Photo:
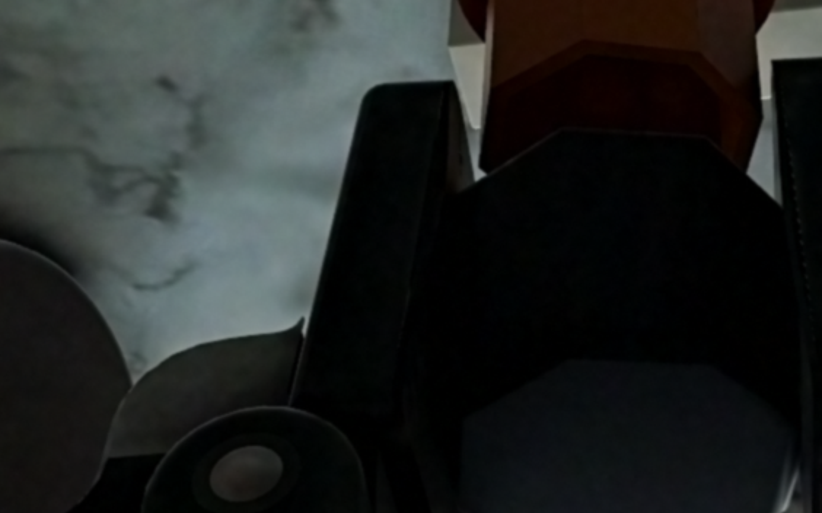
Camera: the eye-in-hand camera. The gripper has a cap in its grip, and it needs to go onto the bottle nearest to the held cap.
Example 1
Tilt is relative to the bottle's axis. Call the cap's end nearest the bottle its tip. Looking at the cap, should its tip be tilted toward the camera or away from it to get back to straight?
toward

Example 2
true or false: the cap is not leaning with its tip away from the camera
false

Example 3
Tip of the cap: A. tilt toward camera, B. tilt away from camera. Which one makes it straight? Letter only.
A

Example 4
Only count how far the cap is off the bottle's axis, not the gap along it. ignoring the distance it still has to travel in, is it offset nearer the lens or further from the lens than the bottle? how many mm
further from the lens, 6.6 mm

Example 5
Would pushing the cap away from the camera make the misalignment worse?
Yes
